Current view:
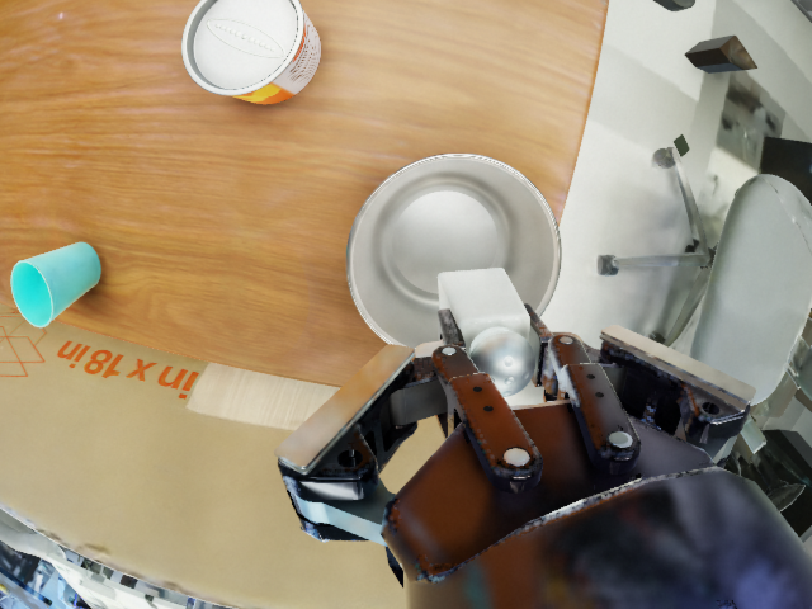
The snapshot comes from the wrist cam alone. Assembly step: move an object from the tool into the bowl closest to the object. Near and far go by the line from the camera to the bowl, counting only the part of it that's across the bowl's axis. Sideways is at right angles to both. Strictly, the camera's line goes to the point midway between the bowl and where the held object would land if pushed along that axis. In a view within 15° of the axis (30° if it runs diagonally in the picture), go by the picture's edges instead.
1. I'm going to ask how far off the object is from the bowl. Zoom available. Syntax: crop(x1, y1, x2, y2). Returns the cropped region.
crop(210, 80, 660, 530)
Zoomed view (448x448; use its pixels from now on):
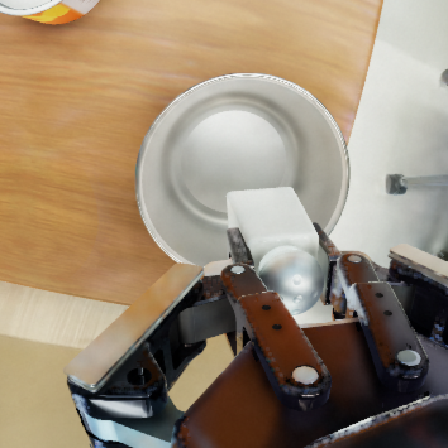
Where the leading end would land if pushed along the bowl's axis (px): [258, 215]
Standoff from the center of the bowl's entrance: 6.7 mm
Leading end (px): [260, 220]
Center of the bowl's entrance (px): [247, 185]
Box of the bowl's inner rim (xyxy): [139, 77, 346, 278]
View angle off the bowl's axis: 20 degrees
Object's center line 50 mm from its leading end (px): [280, 262]
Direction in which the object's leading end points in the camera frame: [-0.01, -0.36, 0.93]
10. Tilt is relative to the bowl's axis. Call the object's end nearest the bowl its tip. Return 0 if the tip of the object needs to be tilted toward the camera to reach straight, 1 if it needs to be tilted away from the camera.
0
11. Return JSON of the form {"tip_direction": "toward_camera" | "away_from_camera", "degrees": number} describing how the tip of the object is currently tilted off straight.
{"tip_direction": "away_from_camera", "degrees": 2}
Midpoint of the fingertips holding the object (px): [272, 244]
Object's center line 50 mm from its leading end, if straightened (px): [284, 265]
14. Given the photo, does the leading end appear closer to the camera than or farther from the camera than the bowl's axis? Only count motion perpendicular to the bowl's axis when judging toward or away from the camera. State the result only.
Farther
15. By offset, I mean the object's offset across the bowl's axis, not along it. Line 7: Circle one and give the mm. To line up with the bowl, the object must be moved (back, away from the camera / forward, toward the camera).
Forward, toward the camera, 18.5 mm
